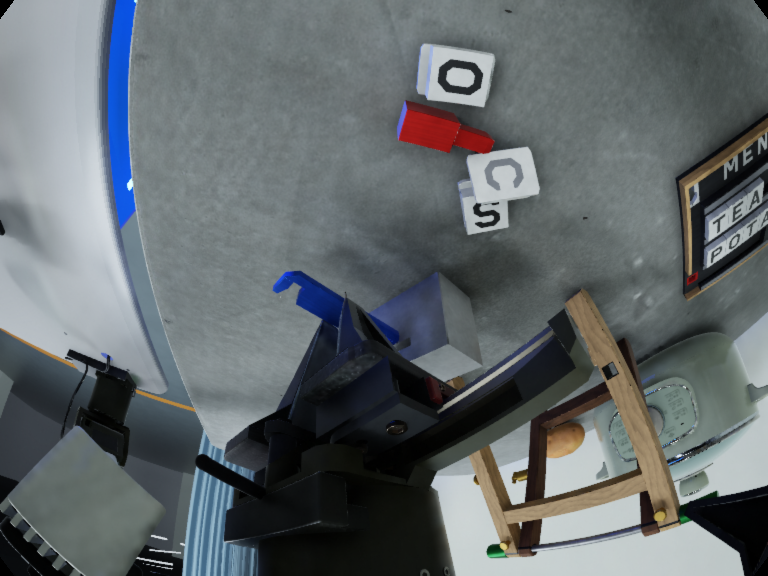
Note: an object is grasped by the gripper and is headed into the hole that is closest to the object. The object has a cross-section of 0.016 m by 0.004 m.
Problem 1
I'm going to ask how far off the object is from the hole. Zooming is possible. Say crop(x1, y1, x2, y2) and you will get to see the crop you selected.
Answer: crop(320, 280, 430, 390)
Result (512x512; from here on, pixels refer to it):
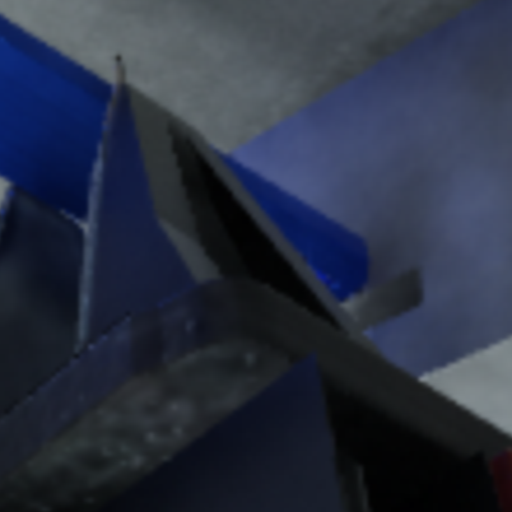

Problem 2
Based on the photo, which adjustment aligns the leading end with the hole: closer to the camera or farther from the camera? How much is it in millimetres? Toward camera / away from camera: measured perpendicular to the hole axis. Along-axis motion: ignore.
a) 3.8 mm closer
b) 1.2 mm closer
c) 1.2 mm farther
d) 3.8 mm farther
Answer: a

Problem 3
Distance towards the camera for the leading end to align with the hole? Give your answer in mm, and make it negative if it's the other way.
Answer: 3.8

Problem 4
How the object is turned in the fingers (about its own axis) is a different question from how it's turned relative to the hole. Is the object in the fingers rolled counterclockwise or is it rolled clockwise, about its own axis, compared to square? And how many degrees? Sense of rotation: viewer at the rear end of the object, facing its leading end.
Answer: clockwise, 2°

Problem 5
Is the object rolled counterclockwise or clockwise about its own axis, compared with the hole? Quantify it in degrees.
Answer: counterclockwise, 12°

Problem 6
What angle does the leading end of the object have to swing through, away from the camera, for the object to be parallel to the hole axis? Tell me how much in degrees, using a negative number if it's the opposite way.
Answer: 0
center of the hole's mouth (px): [367, 310]
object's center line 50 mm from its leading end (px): [26, 113]
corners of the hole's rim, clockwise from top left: [316, 315], [420, 264], [422, 303], [316, 354]
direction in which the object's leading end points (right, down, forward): [0.69, 0.48, 0.54]
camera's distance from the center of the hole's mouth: 19.0 cm
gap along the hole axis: 2.6 mm
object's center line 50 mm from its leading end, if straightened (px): [23, 116]
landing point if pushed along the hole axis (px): [350, 300]
